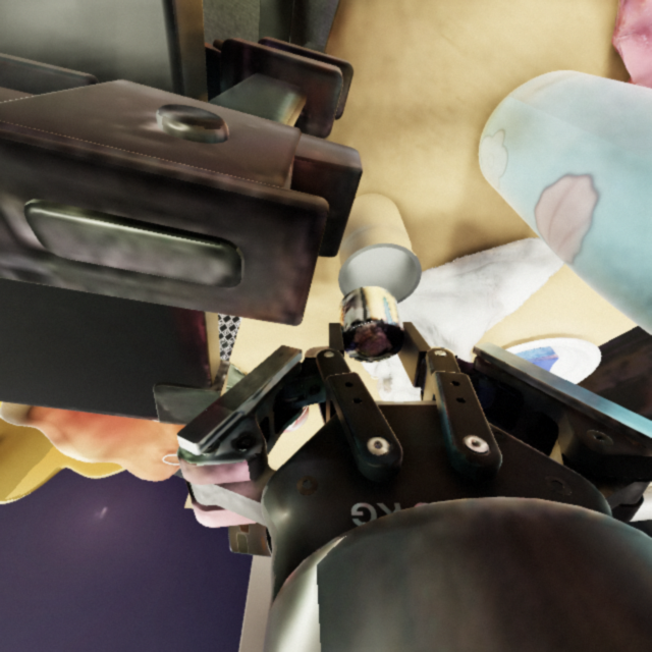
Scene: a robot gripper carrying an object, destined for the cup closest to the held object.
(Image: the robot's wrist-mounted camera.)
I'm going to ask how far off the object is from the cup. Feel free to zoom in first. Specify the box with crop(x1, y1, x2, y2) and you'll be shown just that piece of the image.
crop(310, 180, 510, 380)
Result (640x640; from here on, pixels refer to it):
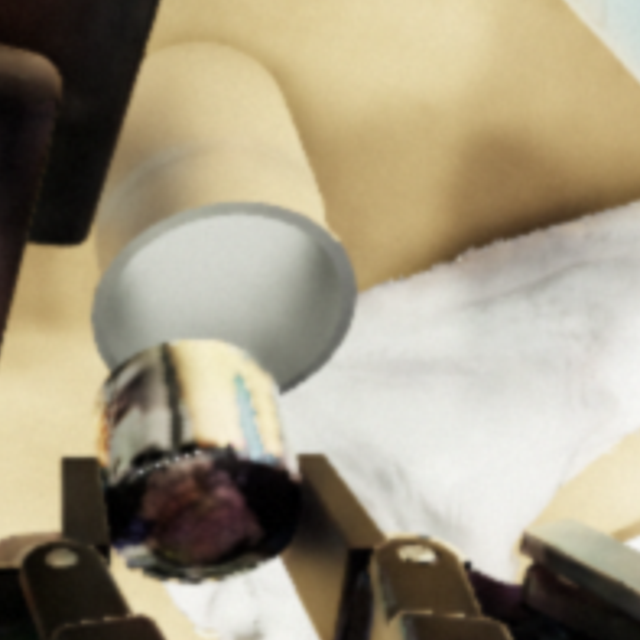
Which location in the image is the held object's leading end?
[184, 412]
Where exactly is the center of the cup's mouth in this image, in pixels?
[221, 316]
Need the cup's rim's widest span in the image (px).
240
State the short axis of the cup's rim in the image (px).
183
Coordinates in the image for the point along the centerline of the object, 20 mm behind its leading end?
[194, 483]
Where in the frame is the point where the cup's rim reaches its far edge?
[231, 400]
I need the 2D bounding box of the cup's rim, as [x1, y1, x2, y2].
[104, 214, 341, 401]
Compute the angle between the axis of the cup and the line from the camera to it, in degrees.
39
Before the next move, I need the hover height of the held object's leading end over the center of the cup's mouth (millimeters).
28
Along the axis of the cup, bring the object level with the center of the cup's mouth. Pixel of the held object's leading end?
[174, 325]
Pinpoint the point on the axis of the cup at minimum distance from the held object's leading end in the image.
[236, 404]
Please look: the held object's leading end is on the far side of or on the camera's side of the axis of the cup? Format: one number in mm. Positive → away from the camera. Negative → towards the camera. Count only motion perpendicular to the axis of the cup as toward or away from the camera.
0
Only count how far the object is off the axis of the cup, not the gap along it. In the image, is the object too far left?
Yes
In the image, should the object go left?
No
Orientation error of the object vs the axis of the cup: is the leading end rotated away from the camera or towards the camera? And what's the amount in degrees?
3° away
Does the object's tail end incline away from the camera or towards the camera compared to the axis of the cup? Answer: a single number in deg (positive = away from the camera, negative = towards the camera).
-3
